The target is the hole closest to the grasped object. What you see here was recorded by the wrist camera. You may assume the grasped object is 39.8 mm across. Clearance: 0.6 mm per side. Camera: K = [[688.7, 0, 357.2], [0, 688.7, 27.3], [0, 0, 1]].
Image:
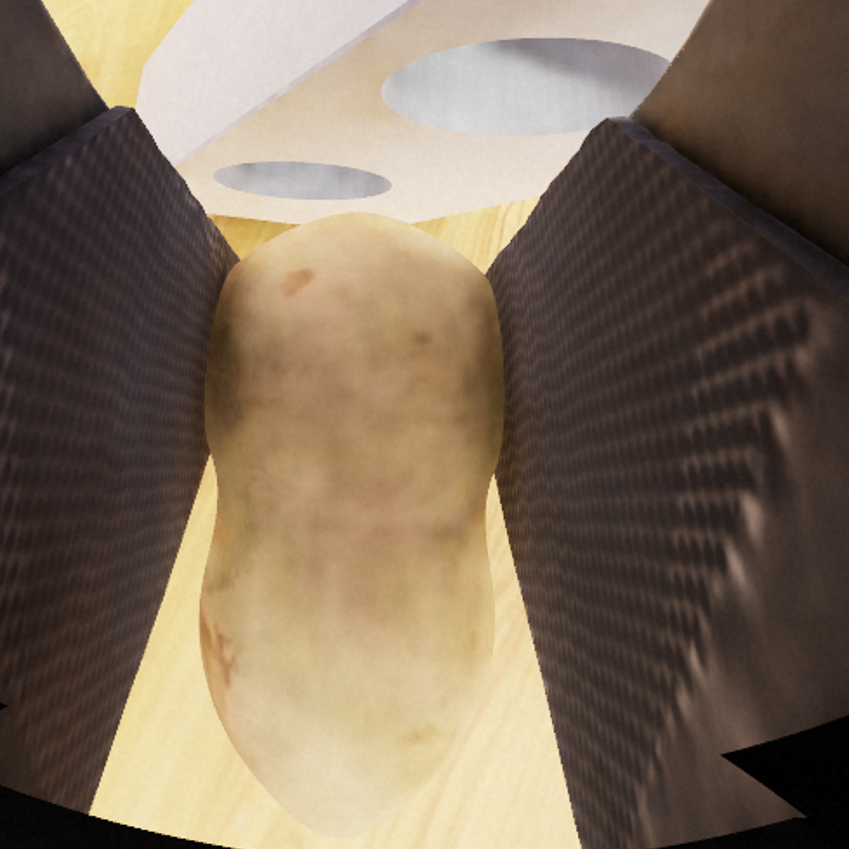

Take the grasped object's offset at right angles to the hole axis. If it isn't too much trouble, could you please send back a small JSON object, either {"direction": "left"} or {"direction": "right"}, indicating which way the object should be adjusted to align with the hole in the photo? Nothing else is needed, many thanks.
{"direction": "right"}

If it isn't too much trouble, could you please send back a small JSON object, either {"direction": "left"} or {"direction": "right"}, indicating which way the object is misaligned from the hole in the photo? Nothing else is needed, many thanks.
{"direction": "left"}

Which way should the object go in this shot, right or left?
It should go right.
